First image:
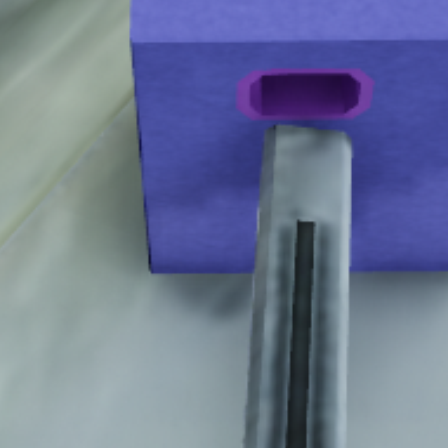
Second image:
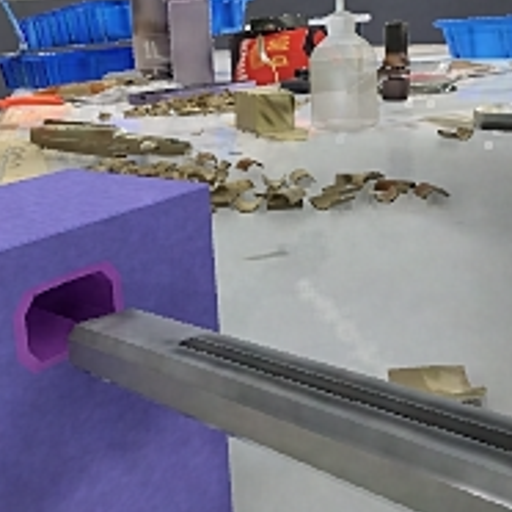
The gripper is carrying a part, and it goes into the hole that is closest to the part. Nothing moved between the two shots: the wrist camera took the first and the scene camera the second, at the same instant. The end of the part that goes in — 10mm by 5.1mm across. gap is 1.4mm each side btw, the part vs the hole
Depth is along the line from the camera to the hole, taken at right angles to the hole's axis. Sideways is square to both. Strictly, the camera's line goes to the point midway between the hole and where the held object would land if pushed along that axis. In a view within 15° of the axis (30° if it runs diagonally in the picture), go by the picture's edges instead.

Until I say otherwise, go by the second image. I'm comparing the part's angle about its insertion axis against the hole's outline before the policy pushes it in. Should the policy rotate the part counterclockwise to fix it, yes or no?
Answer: Yes.
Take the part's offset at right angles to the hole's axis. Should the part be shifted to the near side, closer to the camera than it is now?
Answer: Yes
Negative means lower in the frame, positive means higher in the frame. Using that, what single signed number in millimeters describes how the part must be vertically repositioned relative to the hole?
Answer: +1.3 mm
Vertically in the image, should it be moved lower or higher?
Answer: Higher
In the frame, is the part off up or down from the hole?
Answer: down
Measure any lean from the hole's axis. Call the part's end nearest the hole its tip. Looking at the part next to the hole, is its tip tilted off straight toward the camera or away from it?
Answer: Its tip is tilted off away from the camera.
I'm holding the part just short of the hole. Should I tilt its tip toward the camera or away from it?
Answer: Toward the camera.
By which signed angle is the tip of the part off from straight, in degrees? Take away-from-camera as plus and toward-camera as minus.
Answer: +6°
